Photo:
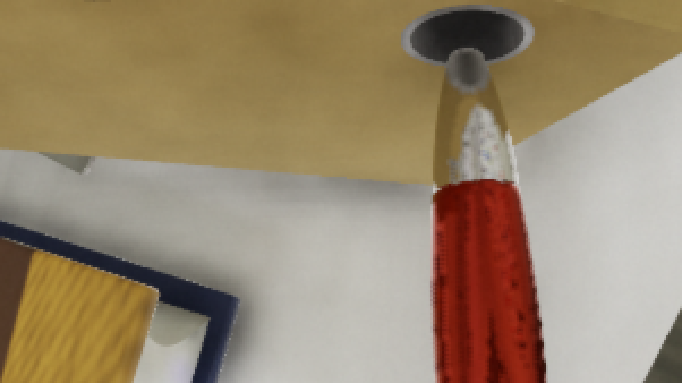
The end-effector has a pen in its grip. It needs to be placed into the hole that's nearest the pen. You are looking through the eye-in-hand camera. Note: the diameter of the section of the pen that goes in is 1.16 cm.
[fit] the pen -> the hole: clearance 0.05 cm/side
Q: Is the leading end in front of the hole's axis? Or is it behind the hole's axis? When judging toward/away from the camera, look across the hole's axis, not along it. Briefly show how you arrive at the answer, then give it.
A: Leading end at (465, 54), hole at (467, 39)
Gap along the axis ≈ 0.6 mm
Pushed straight in, it lands at (465, 48)
Its miss has a component of 9.6 px away from the viewer
Scale that way ≈ 4.13 px/mm
Offset = 9.6 / 4.13 = 2.3 mm
So: Behind
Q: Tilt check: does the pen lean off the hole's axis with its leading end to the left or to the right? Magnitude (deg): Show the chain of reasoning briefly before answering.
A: Leading end at (465, 54)
30 mm back along its center line: (486, 322)
If it were straight, that would be at (482, 322)
The difference has a component of 3.7 px to the right
At about 8.67 px/mm, that's 3.7 / 8.67 = 0.4 mm
Its tail end leans asin(0.4 / 30) = 1° that way, so its leading end points to the left
So: 1 degree left
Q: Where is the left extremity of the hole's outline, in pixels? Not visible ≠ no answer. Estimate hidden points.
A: (410, 42)
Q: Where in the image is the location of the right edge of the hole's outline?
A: (524, 35)
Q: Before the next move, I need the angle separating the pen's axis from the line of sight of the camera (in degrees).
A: 68
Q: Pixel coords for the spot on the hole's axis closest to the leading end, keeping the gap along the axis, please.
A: (467, 44)
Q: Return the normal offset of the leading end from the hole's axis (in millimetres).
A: 2.3
